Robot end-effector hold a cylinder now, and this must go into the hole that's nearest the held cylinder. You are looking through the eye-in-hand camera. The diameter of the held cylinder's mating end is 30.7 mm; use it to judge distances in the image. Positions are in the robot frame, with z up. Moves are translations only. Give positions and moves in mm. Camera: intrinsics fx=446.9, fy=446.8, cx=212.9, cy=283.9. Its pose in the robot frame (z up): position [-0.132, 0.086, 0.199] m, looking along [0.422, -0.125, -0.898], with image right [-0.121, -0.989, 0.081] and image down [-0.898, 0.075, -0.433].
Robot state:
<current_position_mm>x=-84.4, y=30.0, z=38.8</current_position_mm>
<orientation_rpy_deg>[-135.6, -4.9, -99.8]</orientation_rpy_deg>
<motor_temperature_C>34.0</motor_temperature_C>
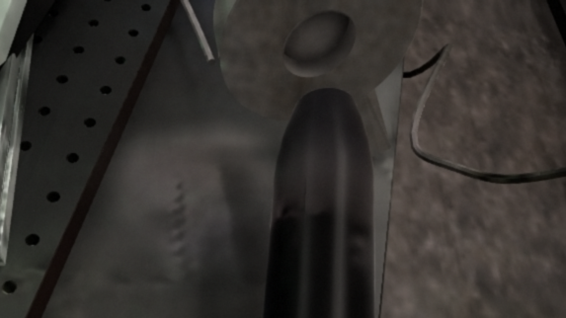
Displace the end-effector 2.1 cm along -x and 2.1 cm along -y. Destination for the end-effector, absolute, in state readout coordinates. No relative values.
x=-105.4, y=9.0, z=38.8

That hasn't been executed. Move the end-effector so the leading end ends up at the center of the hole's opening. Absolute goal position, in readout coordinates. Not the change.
x=-60.2, y=30.3, z=49.0
